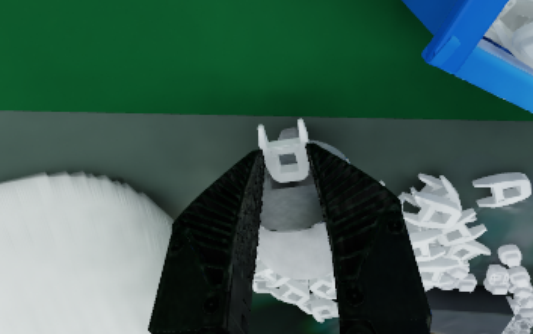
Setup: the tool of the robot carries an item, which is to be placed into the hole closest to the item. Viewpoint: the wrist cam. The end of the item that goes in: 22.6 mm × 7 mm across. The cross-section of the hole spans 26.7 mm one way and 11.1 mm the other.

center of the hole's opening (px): [292, 178]
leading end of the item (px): [291, 177]
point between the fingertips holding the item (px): [285, 151]
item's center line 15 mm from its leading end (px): [286, 152]
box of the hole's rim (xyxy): [265, 167, 319, 190]
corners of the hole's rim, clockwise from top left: [266, 174], [318, 167], [319, 184], [265, 190]
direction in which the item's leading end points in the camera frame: [0.21, 0.91, 0.36]
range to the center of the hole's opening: 18.3 cm
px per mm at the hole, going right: 2.0
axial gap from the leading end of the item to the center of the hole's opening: 2.3 mm
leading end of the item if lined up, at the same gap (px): [291, 175]
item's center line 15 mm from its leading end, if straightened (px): [285, 155]
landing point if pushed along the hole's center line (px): [292, 181]
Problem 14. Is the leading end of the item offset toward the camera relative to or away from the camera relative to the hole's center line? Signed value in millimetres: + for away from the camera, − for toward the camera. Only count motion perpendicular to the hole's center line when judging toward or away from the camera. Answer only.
-1.6
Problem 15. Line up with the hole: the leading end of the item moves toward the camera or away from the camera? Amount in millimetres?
1.6 mm away
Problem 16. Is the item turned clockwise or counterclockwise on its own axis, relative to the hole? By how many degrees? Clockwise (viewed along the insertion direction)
0.5° counterclockwise
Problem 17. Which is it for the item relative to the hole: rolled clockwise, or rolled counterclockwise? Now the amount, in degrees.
0.5° counterclockwise
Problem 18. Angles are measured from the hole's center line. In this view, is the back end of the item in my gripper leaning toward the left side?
No
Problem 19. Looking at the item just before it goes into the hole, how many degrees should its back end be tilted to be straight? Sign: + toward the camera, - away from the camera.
+9.1°
